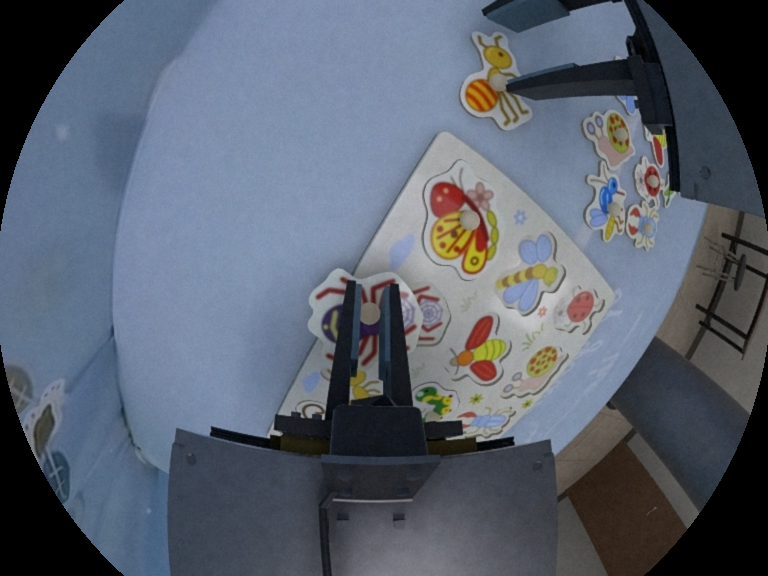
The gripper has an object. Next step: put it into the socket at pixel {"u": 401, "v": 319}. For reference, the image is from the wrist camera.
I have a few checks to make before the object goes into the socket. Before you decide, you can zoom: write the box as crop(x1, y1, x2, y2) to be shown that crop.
crop(210, 120, 520, 430)
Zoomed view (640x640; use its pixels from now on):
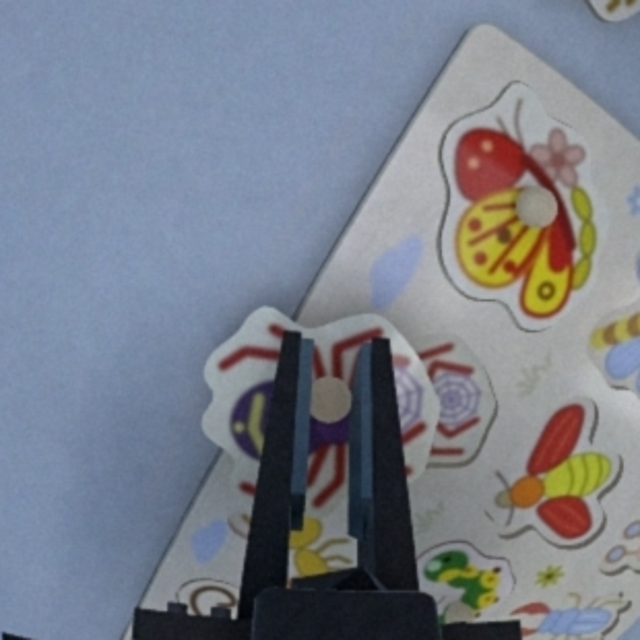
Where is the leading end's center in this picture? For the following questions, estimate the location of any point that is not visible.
(318, 411)
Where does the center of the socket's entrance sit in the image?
(395, 412)
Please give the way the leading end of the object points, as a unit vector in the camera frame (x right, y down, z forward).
[-0.10, 0.03, 0.99]
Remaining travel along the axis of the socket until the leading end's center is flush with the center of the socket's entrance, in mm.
18.0 mm
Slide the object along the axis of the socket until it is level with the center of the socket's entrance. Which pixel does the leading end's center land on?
(318, 384)
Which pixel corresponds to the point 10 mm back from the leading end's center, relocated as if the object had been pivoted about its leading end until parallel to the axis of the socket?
(319, 428)
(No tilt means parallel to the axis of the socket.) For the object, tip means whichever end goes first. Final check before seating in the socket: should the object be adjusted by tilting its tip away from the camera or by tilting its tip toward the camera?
It should be adjusted by tilting its tip 22.4° toward the camera.
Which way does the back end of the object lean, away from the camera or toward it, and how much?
Toward the camera, 22.4 degrees.
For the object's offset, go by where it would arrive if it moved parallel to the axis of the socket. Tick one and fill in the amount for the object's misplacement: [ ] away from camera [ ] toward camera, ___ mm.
Toward camera, 14.3 mm
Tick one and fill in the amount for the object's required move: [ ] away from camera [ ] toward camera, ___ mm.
Away from camera, 14.3 mm
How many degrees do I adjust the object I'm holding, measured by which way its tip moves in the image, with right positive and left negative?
4.8°
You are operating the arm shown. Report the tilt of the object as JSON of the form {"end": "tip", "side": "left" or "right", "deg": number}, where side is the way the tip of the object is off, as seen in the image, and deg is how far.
{"end": "tip", "side": "left", "deg": 4.8}
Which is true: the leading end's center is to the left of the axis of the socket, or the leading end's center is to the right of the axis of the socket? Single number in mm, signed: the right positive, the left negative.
-22.9
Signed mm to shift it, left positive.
-22.9 mm
